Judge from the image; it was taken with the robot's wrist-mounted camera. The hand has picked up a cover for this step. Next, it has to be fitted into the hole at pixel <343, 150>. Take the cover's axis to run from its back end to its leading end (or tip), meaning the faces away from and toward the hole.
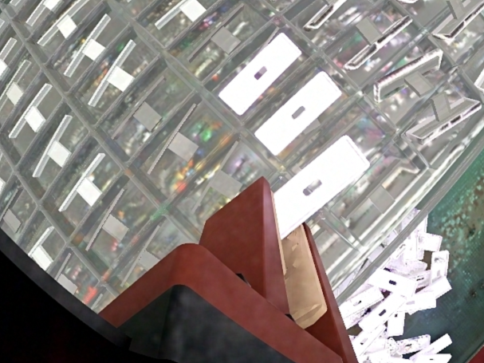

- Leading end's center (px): (311, 187)
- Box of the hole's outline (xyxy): [285, 95, 396, 208]
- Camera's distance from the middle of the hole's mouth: 12.8 cm
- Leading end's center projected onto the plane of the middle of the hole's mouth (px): (304, 185)
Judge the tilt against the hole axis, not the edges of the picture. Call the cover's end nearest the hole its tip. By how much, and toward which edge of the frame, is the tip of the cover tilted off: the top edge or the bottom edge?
6° toward the top edge
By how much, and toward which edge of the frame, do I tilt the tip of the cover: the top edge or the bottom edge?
6° toward the bottom edge
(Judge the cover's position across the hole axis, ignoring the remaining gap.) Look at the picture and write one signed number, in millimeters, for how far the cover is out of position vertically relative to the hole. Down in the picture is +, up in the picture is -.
+13.3 mm
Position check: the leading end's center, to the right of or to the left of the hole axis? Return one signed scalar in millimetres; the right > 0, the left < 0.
-14.8
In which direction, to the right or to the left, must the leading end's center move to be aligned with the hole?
Right
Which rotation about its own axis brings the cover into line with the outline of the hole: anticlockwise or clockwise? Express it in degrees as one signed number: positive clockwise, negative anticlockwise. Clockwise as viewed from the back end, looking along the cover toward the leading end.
-5
